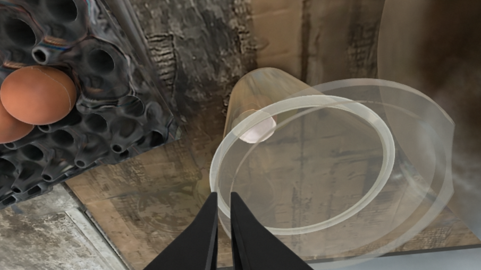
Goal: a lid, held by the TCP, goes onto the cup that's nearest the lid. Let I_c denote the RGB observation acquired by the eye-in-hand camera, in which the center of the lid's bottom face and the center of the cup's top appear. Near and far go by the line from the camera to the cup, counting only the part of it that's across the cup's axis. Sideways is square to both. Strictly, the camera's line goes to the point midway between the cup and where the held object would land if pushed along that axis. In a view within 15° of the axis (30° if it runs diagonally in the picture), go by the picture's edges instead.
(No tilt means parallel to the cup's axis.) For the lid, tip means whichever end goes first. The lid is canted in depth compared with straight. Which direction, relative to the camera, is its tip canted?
Away from the camera
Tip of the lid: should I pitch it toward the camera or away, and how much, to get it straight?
Toward, 5°
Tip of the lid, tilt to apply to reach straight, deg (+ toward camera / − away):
5°
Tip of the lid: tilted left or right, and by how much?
Left by 2°
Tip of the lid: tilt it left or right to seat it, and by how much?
Right by 2°
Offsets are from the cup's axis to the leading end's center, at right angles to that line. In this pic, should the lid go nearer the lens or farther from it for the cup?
Farther
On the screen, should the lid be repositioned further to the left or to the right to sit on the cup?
It should be repositioned further to the left.
